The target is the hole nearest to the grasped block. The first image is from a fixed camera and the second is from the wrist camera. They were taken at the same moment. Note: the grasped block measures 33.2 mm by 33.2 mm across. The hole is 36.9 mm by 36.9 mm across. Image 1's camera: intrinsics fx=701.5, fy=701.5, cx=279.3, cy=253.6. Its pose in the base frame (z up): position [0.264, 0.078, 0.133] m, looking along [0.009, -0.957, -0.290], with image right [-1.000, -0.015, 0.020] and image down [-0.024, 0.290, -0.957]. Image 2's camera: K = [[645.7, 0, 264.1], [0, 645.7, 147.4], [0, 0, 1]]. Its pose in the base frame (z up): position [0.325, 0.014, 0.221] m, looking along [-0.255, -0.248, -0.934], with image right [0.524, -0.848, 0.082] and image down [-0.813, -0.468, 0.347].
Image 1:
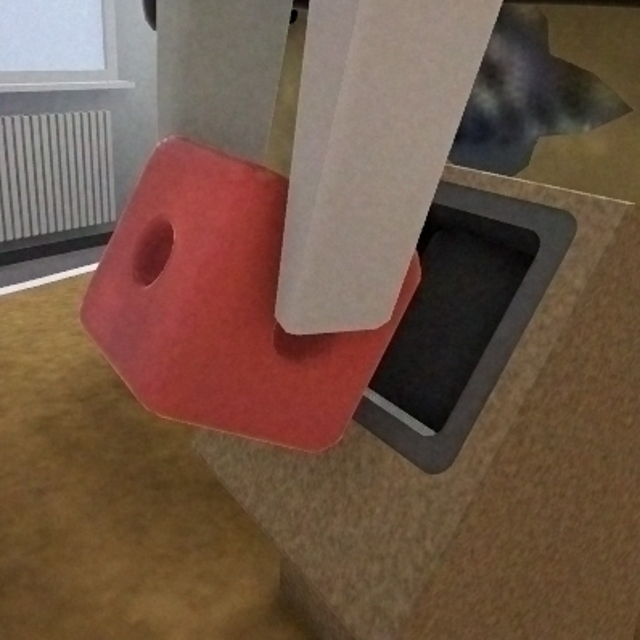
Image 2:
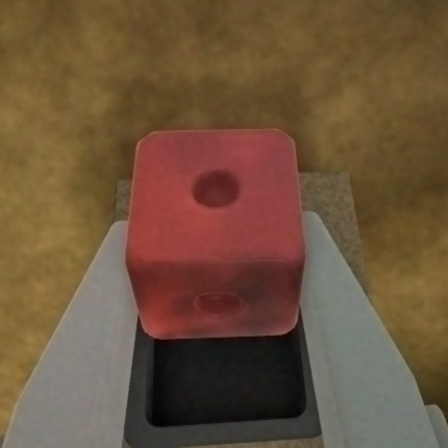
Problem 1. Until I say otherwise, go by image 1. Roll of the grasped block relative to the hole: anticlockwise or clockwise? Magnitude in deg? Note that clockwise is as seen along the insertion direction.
Clockwise, 2°

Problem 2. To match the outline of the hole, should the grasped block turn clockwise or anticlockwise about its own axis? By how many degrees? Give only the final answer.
Anticlockwise, 2°
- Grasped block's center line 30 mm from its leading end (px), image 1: [170, 260]
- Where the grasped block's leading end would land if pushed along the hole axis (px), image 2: [221, 302]

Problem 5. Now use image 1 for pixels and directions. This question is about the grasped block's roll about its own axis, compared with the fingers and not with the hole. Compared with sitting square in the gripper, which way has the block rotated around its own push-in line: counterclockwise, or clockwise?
It has rotated clockwise, by 2 degrees.

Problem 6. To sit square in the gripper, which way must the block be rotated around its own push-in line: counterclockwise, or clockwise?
It must be rotated counterclockwise, by 2 degrees.

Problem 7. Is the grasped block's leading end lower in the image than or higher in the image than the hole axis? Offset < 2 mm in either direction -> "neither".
Lower

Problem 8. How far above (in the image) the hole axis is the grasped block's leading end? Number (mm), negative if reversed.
-10.4
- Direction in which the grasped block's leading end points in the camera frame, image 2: [-0.02, 0.66, 0.75]
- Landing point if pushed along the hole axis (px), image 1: [384, 353]
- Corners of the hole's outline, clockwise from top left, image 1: [393, 191], [547, 234], [434, 443], [304, 354]
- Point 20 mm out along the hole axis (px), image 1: [337, 254]
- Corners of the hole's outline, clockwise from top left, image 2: [149, 276], [292, 268], [308, 416], [144, 428]

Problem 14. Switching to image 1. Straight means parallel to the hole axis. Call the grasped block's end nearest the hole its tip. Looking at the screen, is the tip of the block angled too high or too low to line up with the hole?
Too high
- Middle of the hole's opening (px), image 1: [411, 301]
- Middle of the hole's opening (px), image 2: [224, 342]
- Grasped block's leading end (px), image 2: [220, 274]
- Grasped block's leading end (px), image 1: [323, 321]
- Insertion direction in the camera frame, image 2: [-0.04, 0.60, 0.80]
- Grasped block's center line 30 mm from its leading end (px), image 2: [216, 196]
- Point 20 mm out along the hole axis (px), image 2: [223, 309]
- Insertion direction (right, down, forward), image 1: [0.71, 0.41, 0.58]
